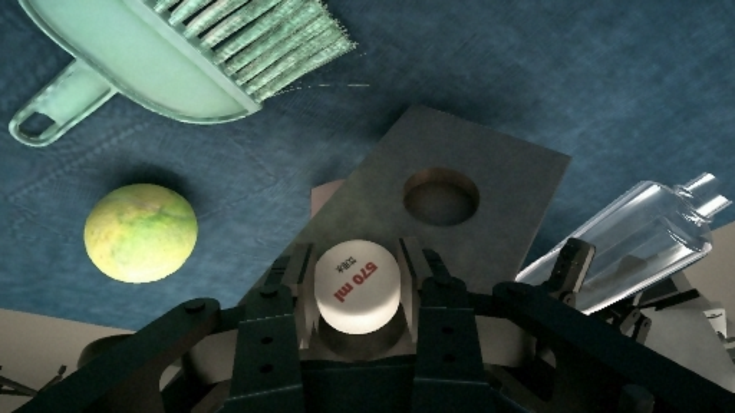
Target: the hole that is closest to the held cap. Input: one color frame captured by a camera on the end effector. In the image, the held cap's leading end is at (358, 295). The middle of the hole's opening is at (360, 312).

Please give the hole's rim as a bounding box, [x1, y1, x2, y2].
[314, 271, 407, 359]

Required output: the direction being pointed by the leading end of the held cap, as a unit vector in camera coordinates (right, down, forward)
[0.05, 0.61, 0.79]

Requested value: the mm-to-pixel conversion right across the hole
2.6

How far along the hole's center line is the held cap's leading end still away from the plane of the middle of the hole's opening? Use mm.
3 mm

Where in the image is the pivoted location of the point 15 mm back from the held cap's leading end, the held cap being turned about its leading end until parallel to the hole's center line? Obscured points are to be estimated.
(355, 277)

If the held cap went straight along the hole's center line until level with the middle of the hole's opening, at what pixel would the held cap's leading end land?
(359, 298)

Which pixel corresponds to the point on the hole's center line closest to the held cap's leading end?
(360, 310)

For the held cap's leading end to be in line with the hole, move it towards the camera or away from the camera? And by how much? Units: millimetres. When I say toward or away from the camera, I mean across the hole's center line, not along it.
towards, 6 mm

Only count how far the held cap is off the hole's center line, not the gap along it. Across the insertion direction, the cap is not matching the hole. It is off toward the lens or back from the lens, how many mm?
Back from the lens, 6 mm.
